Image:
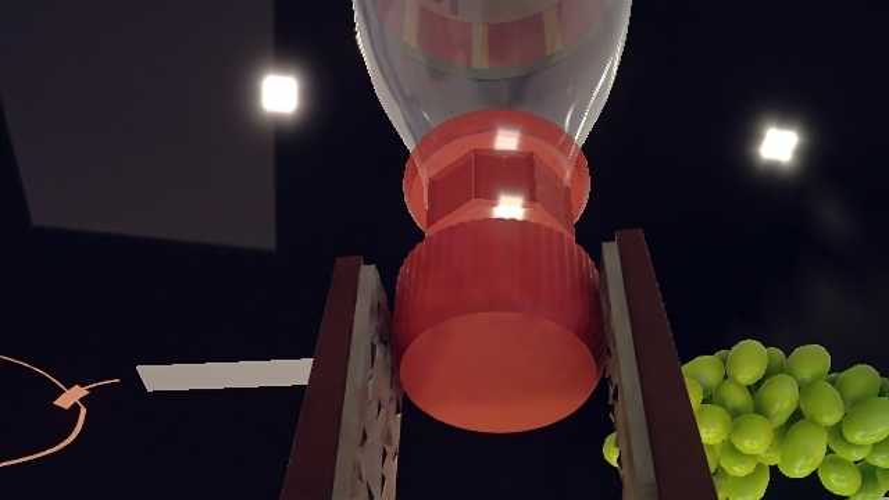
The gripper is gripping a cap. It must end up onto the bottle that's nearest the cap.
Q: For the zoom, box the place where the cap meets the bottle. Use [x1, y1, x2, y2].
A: [320, 170, 620, 470]
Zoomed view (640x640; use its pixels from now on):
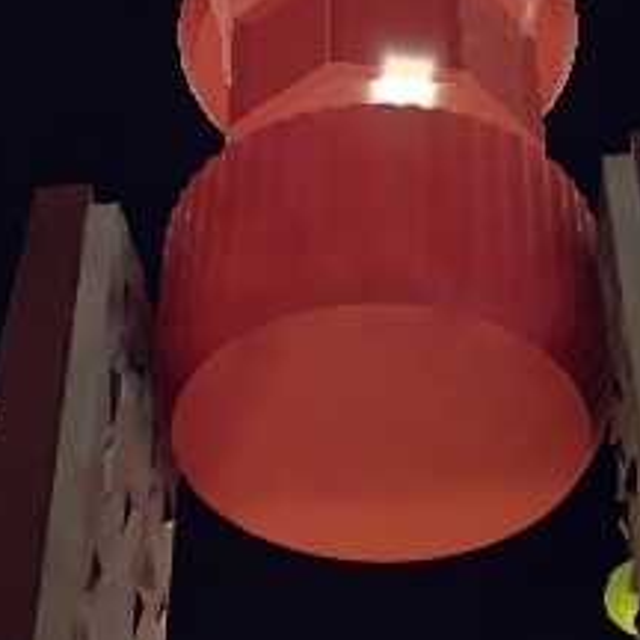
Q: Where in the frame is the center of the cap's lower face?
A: (380,259)
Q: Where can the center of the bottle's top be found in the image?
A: (380,183)
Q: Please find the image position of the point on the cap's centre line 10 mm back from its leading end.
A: (380,370)
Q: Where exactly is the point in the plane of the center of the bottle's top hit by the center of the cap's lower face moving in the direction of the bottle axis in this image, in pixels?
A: (378,162)
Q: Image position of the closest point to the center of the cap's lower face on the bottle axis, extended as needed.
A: (383,280)
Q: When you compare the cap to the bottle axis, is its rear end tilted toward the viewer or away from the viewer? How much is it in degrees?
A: 0°
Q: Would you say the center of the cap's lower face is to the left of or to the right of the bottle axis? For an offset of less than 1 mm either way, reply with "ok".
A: ok
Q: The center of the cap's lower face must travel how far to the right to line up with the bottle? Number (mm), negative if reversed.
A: 0.1
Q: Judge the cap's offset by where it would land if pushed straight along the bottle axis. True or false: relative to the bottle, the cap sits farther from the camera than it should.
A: False
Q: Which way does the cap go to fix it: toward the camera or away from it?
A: Away from the camera, 2.2 mm.
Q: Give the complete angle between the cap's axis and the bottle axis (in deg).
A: 1
